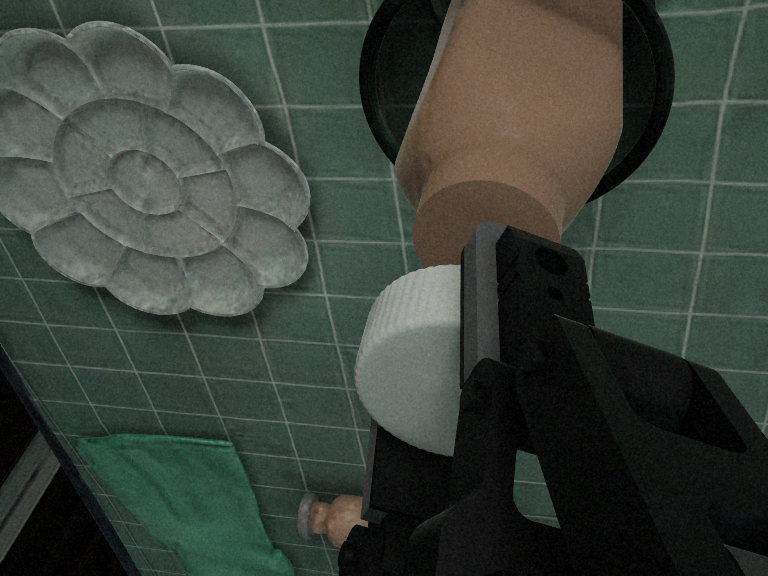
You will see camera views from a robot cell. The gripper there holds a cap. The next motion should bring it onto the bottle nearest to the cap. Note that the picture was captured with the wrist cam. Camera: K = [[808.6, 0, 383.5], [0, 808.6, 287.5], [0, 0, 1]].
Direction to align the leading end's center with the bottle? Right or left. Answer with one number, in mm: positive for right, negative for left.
0.5
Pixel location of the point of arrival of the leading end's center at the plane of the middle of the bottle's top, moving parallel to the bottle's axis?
(481, 248)
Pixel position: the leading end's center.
(463, 339)
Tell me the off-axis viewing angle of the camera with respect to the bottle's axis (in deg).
39
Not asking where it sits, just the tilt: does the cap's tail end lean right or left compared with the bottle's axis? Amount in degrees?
1° right
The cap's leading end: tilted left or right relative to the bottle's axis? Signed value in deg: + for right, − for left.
-1
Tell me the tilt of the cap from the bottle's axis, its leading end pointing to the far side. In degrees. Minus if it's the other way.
1
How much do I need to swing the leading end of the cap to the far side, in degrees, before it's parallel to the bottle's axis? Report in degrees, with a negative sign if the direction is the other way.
-1
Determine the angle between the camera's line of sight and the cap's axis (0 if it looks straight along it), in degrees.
45
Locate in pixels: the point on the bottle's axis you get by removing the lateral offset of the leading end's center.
(467, 333)
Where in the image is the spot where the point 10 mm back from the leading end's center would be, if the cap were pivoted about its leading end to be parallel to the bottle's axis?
(456, 375)
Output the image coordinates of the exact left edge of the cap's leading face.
(367, 321)
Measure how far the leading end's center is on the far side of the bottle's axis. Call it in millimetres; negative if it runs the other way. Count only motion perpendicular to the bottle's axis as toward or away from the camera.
2.1
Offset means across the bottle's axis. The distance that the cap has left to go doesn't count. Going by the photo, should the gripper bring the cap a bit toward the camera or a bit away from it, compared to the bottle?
A bit toward the camera, 2.1 mm.
